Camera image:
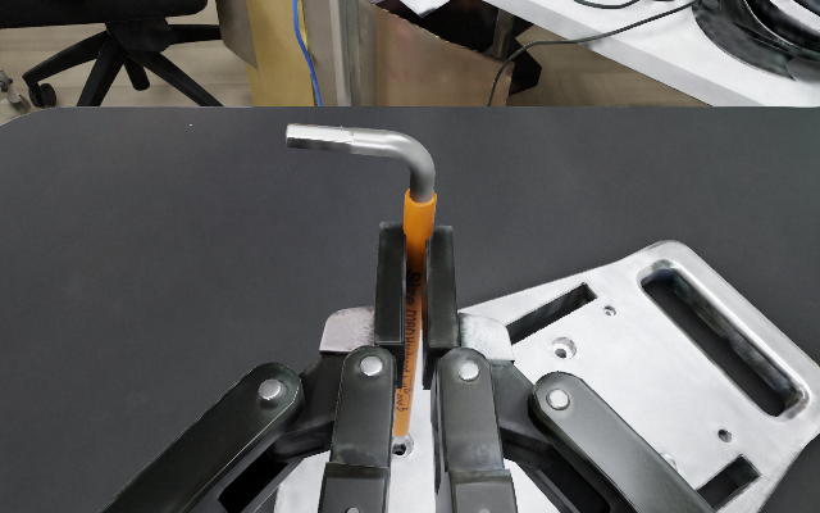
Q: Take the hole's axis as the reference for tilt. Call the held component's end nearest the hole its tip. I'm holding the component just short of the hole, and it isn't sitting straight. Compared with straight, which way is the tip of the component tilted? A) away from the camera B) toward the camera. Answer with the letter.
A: B
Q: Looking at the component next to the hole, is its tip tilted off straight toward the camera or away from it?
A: Its tip is tilted off toward the camera.
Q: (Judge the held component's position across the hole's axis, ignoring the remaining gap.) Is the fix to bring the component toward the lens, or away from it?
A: Away from the lens, 5.0 mm.
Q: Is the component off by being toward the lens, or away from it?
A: Toward the lens, 5.0 mm.
